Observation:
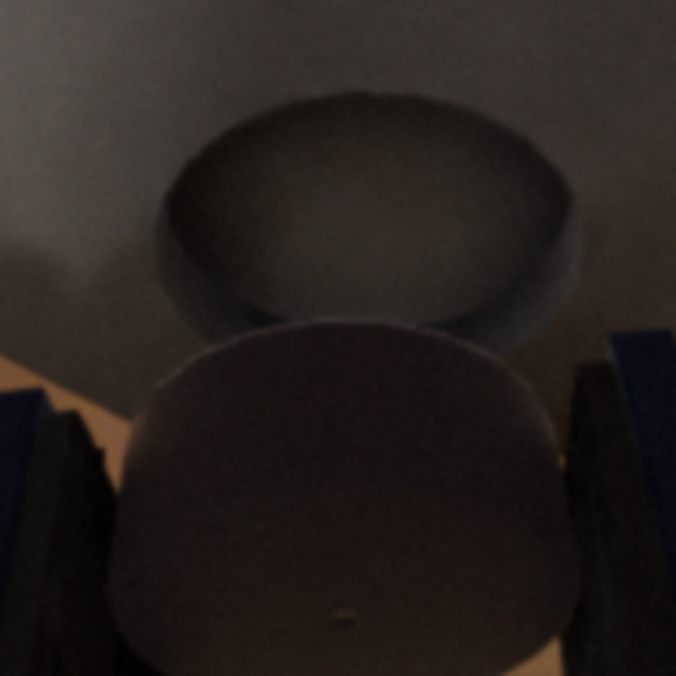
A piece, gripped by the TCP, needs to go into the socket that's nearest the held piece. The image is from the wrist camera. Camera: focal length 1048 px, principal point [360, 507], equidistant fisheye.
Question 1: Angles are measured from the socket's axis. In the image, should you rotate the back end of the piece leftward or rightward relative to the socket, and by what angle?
Leftward, 2°

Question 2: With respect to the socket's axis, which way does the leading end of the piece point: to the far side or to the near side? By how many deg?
5° to the far side

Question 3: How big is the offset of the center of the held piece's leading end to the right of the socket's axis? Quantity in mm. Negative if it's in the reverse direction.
-1.9

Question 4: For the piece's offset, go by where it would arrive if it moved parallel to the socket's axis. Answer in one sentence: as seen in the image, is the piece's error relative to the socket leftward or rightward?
Its error is leftward.

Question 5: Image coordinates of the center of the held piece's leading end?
[341, 469]

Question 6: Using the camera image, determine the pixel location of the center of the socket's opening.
[369, 262]

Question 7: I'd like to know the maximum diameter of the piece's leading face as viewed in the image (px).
433

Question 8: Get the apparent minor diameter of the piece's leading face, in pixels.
266

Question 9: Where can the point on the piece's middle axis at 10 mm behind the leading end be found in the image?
[344, 604]

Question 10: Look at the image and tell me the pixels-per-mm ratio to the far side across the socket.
9.1

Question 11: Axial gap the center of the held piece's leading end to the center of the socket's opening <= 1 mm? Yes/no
no

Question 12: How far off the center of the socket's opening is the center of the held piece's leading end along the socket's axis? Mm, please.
18.5 mm

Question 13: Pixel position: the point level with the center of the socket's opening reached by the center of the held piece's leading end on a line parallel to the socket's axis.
[343, 260]
